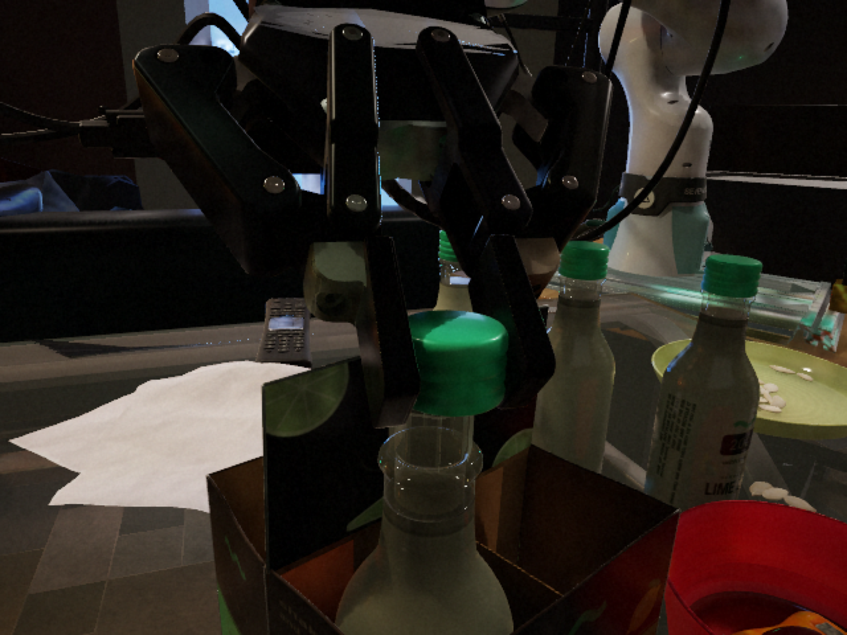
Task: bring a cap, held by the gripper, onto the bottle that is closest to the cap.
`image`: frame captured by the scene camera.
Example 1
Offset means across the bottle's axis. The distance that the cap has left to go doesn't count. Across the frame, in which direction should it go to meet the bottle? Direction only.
left
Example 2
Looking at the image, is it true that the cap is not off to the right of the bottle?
No
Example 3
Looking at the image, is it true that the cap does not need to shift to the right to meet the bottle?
Yes
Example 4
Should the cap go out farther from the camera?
Yes
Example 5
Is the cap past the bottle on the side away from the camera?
No
